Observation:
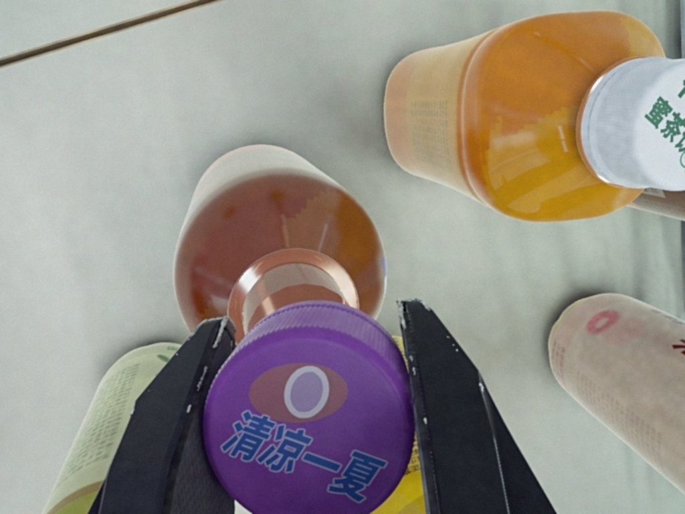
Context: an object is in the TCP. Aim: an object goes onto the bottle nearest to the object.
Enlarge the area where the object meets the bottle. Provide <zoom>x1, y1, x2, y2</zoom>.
<zoom>150, 204, 460, 514</zoom>
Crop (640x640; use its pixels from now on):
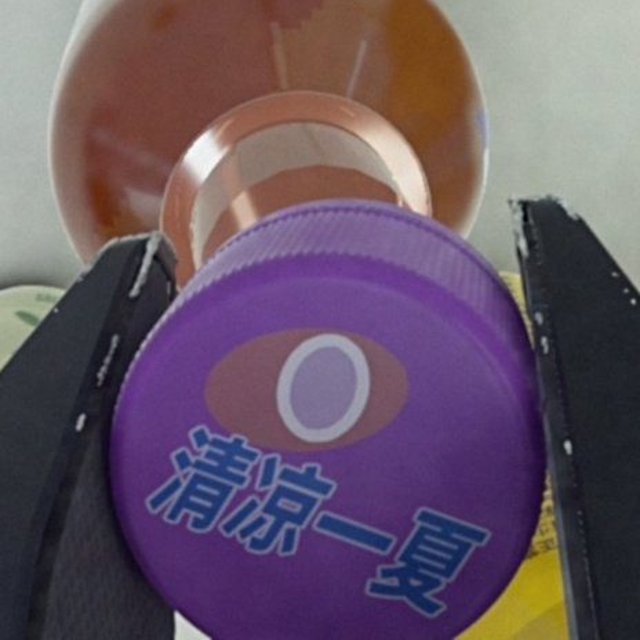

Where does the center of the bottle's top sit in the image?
(316, 277)

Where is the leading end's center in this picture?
(349, 380)

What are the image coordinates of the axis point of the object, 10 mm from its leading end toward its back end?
(336, 428)

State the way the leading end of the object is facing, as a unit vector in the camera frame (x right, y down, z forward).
[0.05, -0.12, 0.99]

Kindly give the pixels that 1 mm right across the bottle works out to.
9.8

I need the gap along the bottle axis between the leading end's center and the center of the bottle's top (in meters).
0.030

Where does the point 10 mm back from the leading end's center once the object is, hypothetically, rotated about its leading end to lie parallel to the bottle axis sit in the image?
(370, 444)

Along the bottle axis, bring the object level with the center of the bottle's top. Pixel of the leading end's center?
(306, 247)

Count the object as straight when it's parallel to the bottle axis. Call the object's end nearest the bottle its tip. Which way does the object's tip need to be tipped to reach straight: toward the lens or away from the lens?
Toward the lens, by 11°.

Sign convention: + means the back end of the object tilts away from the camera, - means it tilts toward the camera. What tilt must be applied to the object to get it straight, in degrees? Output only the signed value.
+11

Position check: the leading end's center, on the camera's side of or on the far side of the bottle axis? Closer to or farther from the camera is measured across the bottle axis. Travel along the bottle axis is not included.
camera's side

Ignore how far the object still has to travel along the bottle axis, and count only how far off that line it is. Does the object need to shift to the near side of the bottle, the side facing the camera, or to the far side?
far

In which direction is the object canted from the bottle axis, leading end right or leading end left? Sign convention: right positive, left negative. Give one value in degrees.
+11

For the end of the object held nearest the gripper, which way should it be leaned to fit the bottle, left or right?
right

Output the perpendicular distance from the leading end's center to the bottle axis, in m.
0.003
